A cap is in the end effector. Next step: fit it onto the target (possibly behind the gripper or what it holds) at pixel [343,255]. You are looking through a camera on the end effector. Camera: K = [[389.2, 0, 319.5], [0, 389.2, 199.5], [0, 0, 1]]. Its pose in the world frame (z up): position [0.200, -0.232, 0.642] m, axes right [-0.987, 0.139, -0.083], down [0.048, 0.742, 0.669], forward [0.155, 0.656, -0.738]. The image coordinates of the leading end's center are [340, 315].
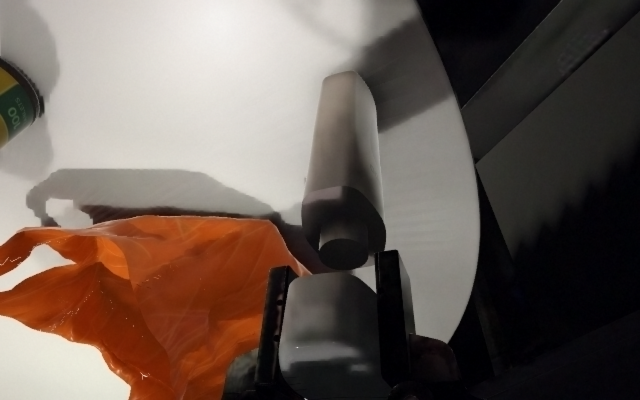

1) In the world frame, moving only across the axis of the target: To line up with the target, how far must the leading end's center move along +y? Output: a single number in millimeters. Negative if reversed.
-1.6

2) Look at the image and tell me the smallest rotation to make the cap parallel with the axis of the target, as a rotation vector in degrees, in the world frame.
[1, 0, 0]

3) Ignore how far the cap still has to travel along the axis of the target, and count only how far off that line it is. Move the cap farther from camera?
No

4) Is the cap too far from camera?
Yes

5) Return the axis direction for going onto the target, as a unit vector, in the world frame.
[0.00, 0.00, -1.00]

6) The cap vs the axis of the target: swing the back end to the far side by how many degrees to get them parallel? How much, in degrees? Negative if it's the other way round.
-1

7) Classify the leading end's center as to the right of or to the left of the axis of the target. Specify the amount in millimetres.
Right, 0.1 mm

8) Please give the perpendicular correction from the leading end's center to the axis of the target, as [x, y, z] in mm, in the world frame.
[-0.1, -1.6, 0.0]
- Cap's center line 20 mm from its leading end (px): [336, 379]
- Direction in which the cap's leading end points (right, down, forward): [0.09, -0.68, 0.73]
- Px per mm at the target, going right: 2.8
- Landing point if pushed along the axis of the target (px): [343, 258]
